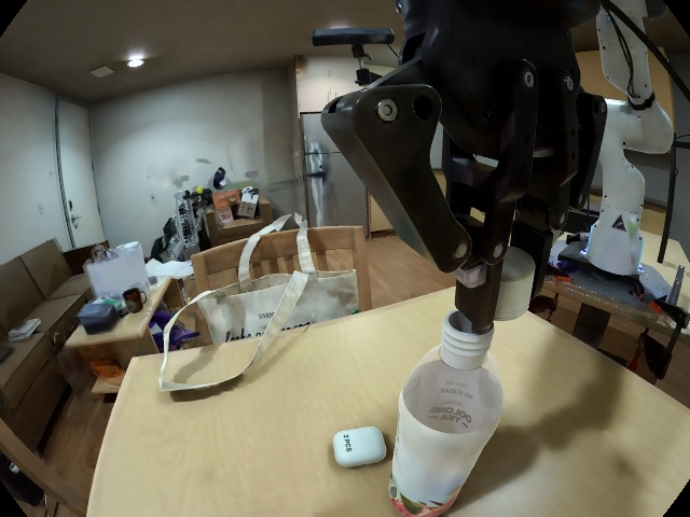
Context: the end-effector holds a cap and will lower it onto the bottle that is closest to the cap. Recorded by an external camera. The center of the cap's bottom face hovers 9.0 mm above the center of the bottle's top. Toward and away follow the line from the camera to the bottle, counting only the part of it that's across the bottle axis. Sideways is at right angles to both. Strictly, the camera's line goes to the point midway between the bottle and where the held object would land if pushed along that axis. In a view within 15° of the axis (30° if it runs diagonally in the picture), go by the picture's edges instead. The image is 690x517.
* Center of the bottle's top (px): (469, 321)
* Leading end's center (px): (499, 299)
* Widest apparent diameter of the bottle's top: 49 px
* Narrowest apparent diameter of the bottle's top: 27 px
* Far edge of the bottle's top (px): (472, 309)
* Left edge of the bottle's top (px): (445, 316)
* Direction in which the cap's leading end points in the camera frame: [0.20, 0.86, 0.48]
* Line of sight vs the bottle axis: 58°
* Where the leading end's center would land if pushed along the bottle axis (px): (496, 315)
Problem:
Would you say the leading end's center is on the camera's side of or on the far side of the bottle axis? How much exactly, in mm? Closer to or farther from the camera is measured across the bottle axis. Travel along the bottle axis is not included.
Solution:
Far side, 10.4 mm
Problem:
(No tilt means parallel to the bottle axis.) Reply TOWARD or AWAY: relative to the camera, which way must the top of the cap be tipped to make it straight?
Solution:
AWAY
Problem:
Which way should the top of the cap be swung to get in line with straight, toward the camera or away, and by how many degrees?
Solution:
Away from the camera, 12°
